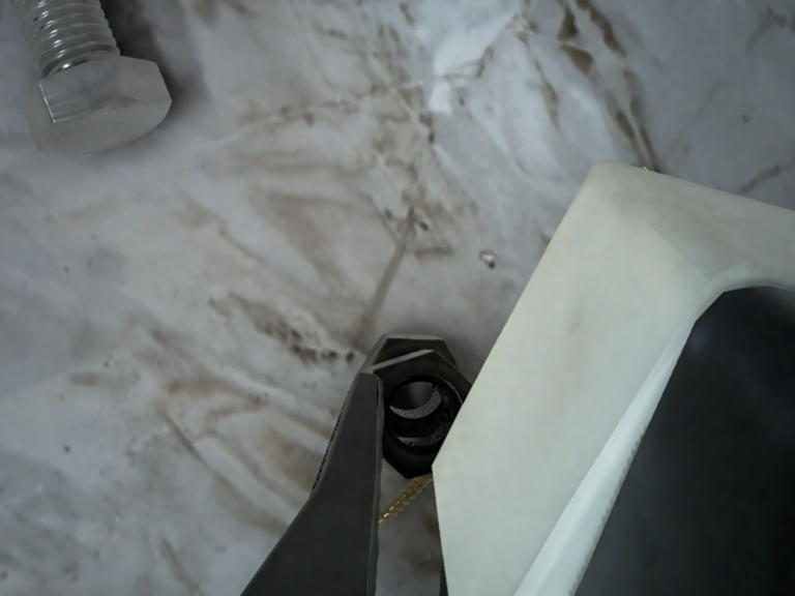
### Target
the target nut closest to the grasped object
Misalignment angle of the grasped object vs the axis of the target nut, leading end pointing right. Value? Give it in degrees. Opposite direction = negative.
-2
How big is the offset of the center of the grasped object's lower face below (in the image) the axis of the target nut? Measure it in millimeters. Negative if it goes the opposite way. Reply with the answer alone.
2.3
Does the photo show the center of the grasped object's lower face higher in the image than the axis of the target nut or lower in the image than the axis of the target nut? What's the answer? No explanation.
Lower
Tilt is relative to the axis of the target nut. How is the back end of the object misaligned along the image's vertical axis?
Tilted up
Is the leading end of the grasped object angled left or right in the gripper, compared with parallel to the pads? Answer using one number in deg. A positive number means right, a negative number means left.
0
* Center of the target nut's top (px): (414,389)
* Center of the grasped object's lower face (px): (411,409)
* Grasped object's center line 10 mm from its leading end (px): (420,414)
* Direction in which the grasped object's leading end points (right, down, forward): [-0.15, 0.04, 0.99]
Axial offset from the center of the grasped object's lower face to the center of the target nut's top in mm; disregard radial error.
Unclear when looking along the axis: probably 8 to 26 mm. A look from the side would settle it.
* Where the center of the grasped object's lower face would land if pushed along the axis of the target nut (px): (404,400)
